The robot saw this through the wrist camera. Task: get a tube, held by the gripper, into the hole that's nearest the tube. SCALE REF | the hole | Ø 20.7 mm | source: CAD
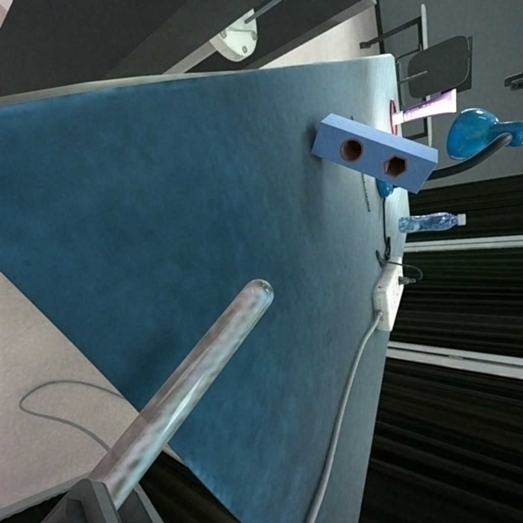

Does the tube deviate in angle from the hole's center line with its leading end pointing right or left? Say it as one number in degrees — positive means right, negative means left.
9

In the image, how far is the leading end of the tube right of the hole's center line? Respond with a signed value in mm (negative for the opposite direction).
3.6

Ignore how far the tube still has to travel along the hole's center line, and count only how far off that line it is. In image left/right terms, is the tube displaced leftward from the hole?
No

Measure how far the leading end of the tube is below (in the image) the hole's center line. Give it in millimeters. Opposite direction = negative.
1.7

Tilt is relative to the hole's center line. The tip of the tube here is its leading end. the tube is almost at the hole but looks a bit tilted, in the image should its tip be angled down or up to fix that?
its tip should be angled down.

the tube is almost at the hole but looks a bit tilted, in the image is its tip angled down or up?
its tip is angled up.

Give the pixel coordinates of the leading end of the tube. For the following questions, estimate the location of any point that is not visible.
(266, 283)

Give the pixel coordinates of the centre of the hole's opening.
(351, 150)

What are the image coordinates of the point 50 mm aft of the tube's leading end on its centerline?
(200, 367)

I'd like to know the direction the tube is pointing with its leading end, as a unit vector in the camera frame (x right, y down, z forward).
[0.58, -0.68, 0.45]

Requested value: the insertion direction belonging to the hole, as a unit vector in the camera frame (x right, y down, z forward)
[0.45, -0.59, 0.67]

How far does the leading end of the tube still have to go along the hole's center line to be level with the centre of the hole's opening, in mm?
Hard to tell at this size: about 188 to 221 mm. A closer look would settle it.

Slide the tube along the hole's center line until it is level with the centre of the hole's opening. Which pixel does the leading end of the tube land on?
(354, 152)
